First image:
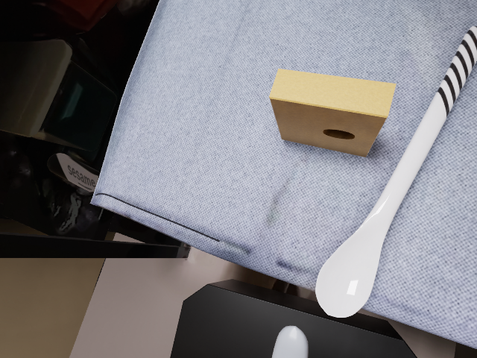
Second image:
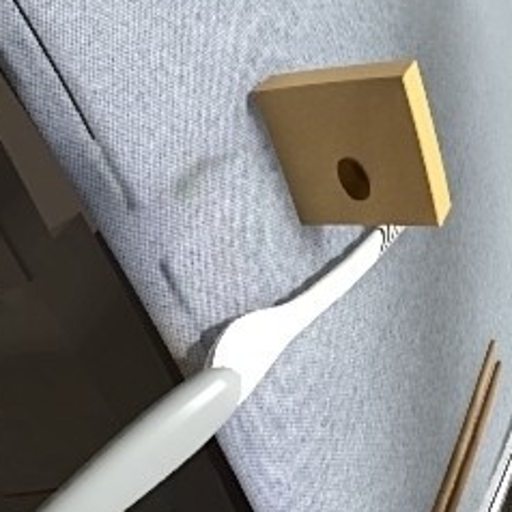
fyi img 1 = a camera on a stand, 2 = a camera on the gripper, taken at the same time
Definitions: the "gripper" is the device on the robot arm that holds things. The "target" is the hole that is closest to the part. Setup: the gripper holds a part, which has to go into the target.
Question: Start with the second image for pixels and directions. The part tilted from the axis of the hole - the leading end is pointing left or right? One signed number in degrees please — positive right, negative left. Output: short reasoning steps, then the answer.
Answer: Leading end at (239, 374)
30 mm back along its center line: (152, 447)
If it were straight, that would be at (183, 455)
The difference has a component of 29.7 px left
At about 4.11 px/mm, that's 29.7 / 4.11 = 7.2 mm
Its tail end leans asin(7.2 / 30) = 14° that way, so its leading end points right
Final answer: 14
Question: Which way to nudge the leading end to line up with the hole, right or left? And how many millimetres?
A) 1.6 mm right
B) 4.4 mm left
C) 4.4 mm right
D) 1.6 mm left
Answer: B
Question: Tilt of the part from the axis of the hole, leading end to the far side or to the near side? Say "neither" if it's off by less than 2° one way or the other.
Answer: Near side
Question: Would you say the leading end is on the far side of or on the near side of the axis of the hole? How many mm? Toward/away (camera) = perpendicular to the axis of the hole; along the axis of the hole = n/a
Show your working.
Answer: The second image: leading end at (239, 374), hole at (353, 179)
The first image: leading end at (295, 326), hole at (338, 134)
Let g be the gap along the axis, d the offset away from the second image's camera, and s the offset to the right in the second image
s ≈ 4.4 mm
In the second image it looks 58.0 mm out along the axis: 0.56 g + 0.83 d - 0.01 s = 58.0
In the first image it looks 91.2 mm out along the axis: 0.92 g + 0.26 d - 0.3 s = 91.2
Solving: g = 99.8 mm, d = 2.6 mm
Final answer: 2.6 mm to the far side
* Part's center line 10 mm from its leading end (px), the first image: (292, 344)
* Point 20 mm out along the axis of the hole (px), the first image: (328, 168)
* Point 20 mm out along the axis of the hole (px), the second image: (334, 206)
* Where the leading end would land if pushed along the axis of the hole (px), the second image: (361, 191)
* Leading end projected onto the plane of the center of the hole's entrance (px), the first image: (347, 134)
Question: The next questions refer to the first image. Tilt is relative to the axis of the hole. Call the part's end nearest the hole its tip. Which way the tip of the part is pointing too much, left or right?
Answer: It points too much to the left.
